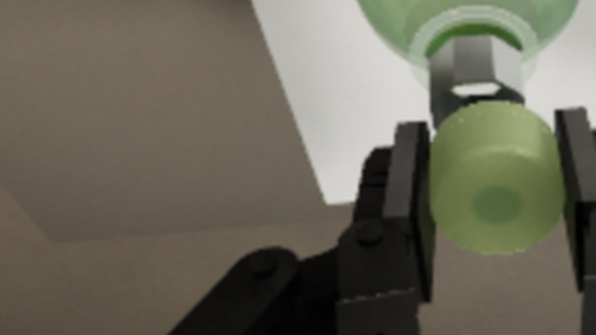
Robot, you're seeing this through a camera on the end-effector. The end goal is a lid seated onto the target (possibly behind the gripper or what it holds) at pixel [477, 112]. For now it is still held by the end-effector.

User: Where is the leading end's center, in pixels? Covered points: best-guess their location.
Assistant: (493, 156)

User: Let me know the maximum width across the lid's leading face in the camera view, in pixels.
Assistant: 129 px

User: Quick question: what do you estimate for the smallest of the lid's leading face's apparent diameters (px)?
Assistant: 106 px

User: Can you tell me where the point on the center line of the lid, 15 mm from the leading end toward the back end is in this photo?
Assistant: (496, 196)

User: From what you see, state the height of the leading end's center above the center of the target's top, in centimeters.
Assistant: 1.4 cm

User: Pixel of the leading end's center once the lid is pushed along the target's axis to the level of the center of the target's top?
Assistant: (490, 110)

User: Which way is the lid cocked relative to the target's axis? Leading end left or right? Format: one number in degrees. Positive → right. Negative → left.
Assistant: 1

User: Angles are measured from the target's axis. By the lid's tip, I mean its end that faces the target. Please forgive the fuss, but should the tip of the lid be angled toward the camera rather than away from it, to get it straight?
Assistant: Yes
